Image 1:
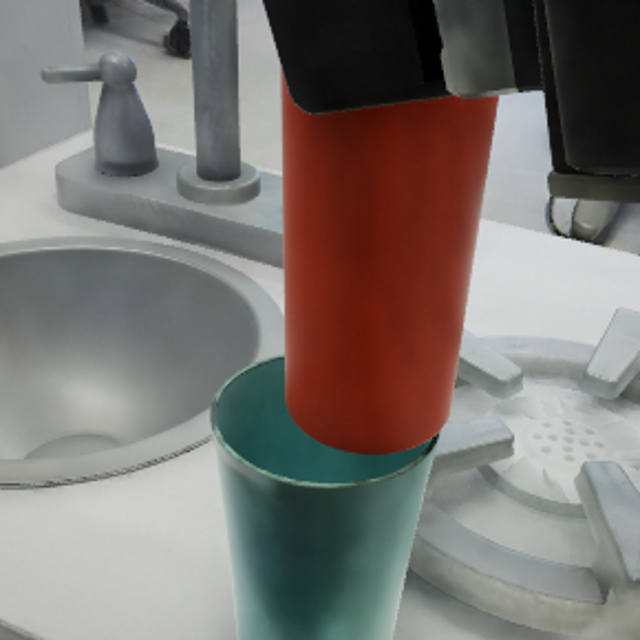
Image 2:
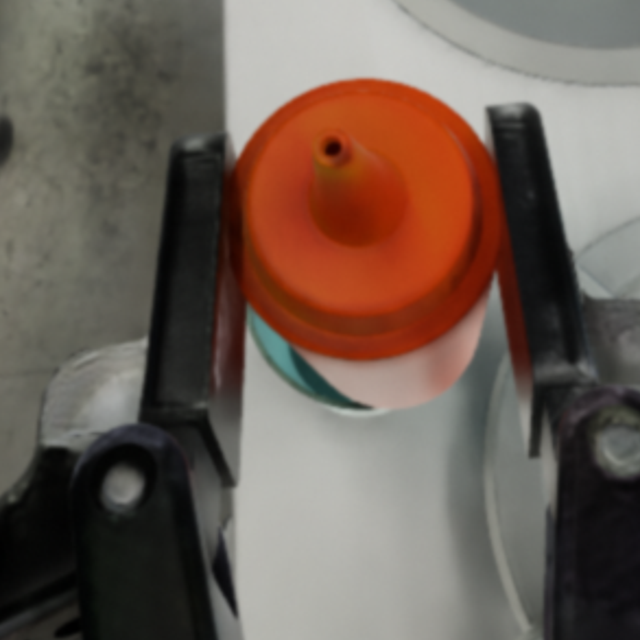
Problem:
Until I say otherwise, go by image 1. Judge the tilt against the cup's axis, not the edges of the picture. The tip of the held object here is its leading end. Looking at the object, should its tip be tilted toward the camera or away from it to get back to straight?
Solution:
toward
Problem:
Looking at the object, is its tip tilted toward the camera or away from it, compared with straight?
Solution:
away
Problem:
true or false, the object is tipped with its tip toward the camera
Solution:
false
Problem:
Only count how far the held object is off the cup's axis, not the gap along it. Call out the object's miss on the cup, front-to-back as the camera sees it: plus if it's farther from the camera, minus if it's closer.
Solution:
+2.0 mm
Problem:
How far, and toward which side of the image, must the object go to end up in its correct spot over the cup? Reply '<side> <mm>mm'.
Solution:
left 8.4mm
